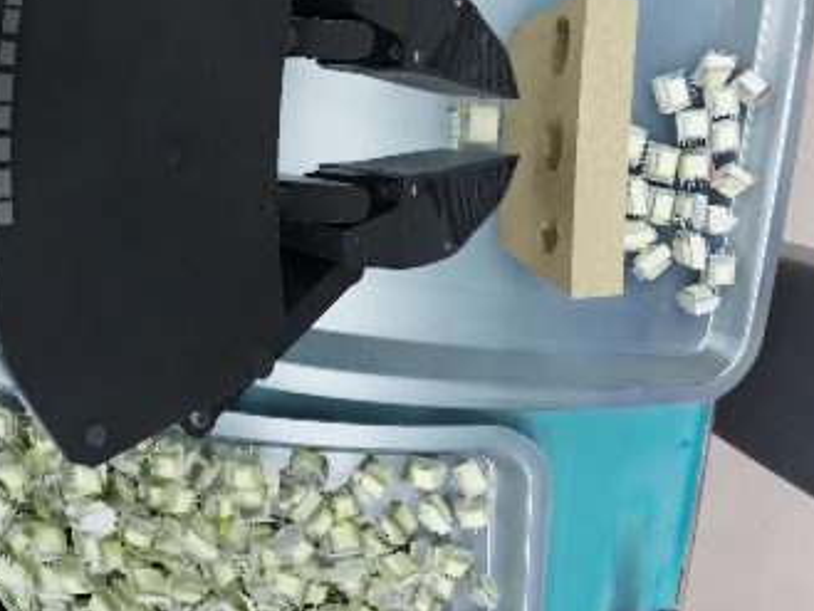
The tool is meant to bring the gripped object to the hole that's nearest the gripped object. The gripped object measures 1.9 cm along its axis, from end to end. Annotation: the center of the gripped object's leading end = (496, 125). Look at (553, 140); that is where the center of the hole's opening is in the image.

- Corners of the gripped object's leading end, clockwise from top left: (494, 99), (501, 99), (498, 152), (491, 151)
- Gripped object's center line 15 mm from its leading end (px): (455, 123)
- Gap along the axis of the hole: 18.1 mm
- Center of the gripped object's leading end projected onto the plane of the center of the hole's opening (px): (546, 129)
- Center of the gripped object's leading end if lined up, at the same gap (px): (501, 137)
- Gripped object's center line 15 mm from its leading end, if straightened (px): (453, 122)

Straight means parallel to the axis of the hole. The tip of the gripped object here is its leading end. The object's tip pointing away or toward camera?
away

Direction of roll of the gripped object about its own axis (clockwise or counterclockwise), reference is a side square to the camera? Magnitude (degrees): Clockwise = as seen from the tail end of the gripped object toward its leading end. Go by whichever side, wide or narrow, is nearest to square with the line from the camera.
Counterclockwise, 0.5°

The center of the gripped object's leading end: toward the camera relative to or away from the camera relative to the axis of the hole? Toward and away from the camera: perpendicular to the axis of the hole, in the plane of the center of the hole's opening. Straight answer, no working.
Away
